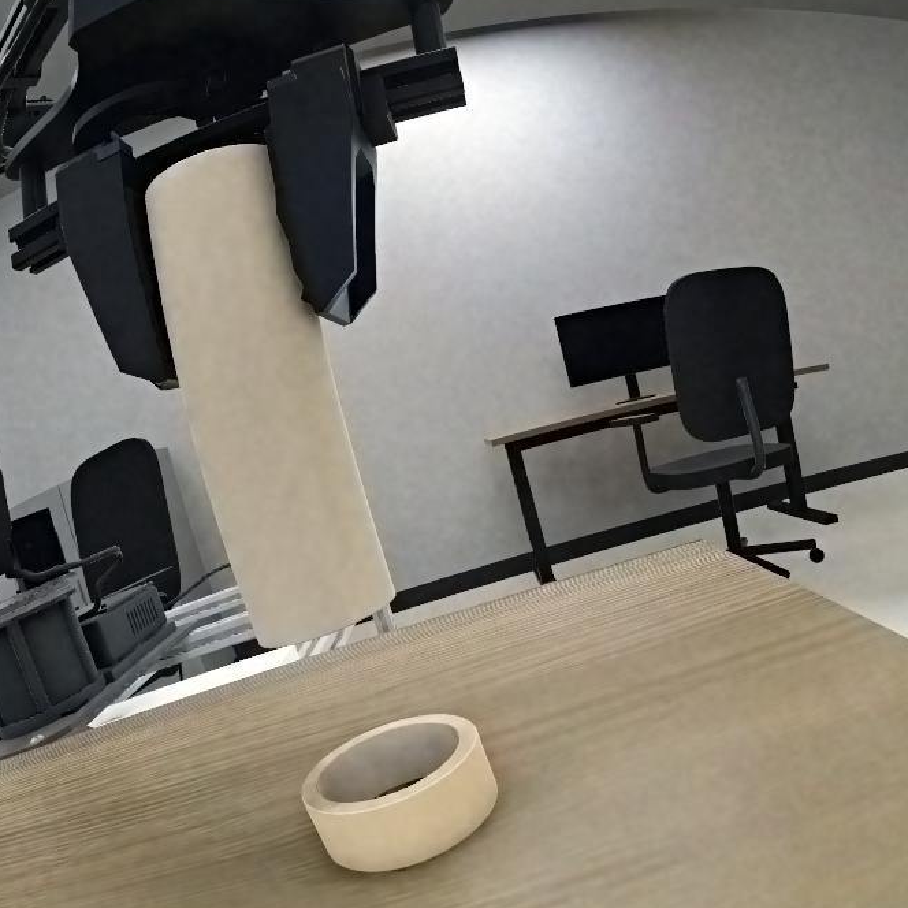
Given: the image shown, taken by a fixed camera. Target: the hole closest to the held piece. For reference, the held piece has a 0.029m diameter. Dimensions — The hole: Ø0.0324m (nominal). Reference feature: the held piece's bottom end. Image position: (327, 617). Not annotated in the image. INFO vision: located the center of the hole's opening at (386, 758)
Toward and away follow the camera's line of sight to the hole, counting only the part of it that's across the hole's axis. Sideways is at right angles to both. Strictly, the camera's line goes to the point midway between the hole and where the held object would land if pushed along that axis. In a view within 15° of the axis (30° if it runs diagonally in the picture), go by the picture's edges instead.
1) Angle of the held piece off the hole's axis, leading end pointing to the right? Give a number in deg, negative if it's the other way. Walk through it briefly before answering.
Leading end at (327, 617)
50 mm back along its center line: (253, 368)
If it were straight, that would be at (253, 368)
The difference has a component of 0.1 px to the right
At about 5.24 px/mm, that's 0.1 / 5.24 = 0.0 mm
Its upper end leans asin(0.0 / 50) = 0° that way
So: 0

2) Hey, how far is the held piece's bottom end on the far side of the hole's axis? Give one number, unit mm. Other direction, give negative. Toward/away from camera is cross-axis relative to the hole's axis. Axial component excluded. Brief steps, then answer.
Leading end at (327, 617), hole at (386, 758)
Gap along the axis ≈ 33.1 mm
Pushed straight in, it lands at (384, 765)
Its miss has a component of 4.9 px nearer to the camera
Scale that way ≈ 1.87 px/mm
Offset = 4.9 / 1.87 = 2.6 mm
So: -2.6

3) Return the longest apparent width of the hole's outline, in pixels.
151 px

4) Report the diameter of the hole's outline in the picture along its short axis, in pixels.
60 px
